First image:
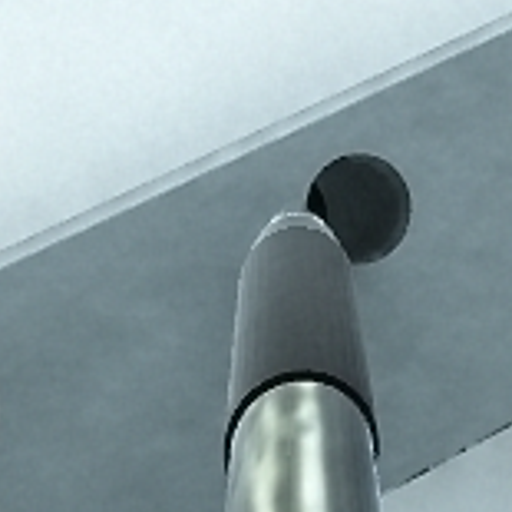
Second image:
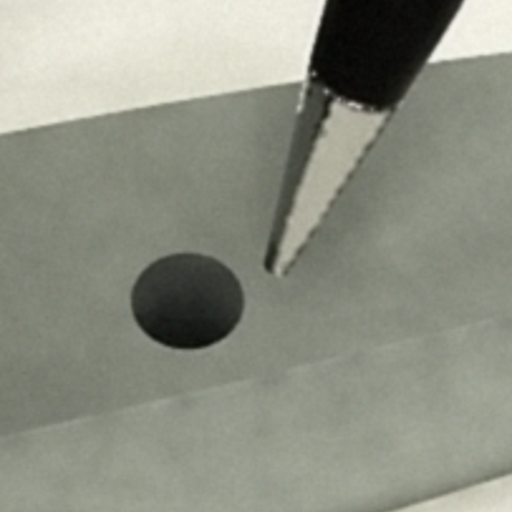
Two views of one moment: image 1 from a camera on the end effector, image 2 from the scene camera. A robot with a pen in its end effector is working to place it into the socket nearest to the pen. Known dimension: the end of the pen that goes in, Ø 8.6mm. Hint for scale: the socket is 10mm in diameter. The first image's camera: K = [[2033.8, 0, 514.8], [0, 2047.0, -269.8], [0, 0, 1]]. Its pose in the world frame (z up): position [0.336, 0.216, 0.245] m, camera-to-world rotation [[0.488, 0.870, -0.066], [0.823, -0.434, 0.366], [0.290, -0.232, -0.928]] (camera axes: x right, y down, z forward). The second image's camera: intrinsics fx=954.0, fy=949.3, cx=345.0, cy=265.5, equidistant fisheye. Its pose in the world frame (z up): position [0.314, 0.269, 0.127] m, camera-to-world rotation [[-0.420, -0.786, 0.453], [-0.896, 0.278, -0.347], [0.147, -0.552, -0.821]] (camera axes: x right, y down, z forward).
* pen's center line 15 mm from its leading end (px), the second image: (334, 130)
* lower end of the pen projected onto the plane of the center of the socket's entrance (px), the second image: (269, 308)
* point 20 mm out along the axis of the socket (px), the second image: (190, 152)
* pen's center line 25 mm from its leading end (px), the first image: (296, 275)

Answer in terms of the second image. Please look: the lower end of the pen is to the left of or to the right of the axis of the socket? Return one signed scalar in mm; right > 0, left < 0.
+7
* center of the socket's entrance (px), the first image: (358, 208)
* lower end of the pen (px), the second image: (275, 268)
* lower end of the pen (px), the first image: (294, 212)
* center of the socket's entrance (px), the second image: (187, 299)
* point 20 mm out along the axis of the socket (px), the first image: (411, 205)

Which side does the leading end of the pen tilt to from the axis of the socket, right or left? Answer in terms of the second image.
left

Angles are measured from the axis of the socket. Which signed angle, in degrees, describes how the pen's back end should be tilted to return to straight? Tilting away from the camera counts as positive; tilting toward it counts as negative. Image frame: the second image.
-11°

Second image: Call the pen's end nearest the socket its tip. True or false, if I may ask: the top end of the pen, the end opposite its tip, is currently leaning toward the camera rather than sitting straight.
False
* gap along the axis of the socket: 7 mm
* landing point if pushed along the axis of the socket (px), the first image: (281, 213)

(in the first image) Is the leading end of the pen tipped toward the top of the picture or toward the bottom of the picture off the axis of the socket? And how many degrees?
12 degrees up

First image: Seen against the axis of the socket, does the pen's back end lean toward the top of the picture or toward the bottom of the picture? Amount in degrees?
12 degrees down

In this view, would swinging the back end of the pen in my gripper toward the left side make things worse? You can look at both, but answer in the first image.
Yes
